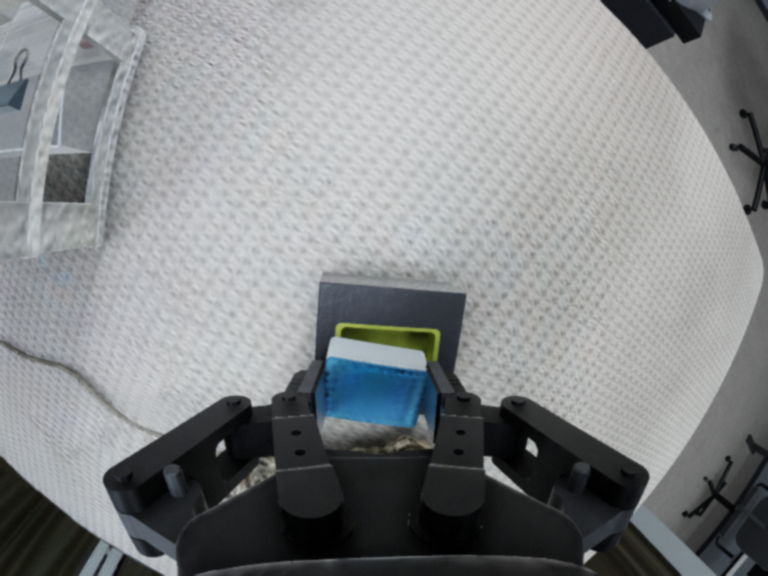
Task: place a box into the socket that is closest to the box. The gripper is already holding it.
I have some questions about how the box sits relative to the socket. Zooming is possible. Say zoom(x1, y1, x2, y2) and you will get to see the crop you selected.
zoom(270, 240, 480, 450)
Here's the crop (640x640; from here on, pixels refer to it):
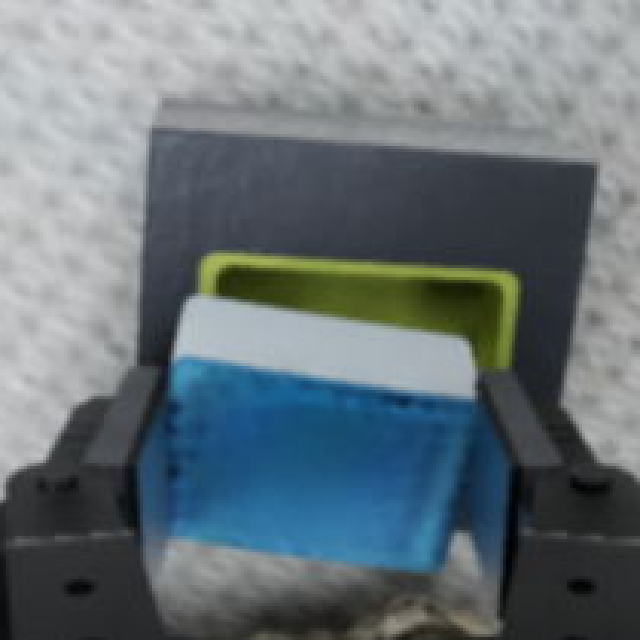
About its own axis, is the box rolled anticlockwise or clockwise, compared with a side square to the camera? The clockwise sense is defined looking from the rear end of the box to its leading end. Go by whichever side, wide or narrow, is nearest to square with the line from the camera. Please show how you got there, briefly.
Across its leading end, its midline runs from [174, 377] to [453, 420]
Square to the camera, that would run from [173, 399] to [457, 398]
So it's rolled about 11° clockwise
Answer: clockwise
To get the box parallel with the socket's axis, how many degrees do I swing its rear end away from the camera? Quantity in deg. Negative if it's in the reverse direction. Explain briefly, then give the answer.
Leading end at [315, 400]
10 mm back along its center line: [315, 438]
If it were straight, that would be at [322, 427]
The difference has a component of 8.6 px further from the camera
At about 5.95 px/mm, that's 8.6 / 5.95 = 1.4 mm
Its rear end leans asin(1.4 / 10) = 8° that way, so its leading end points nearer to the camera
Answer: -8
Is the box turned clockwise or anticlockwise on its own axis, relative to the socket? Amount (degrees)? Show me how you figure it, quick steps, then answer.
Across its leading end, its midline runs from [174, 377] to [453, 420]
Matched to the socket, that would run from [173, 386] to [455, 411]
So it's rolled about 5° clockwise
Answer: clockwise, 5°
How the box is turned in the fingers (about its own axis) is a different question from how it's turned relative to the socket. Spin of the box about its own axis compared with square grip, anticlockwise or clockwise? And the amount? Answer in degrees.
clockwise, 10°
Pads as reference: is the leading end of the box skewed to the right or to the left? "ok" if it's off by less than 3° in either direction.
ok
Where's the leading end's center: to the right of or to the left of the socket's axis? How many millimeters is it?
left, 7.4 mm
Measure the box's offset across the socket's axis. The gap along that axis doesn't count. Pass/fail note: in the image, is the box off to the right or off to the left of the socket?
Off to the left
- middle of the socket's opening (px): [356, 375]
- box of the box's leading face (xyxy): [163, 288, 479, 496]
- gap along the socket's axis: 7.4 mm
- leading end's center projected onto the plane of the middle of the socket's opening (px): [310, 382]
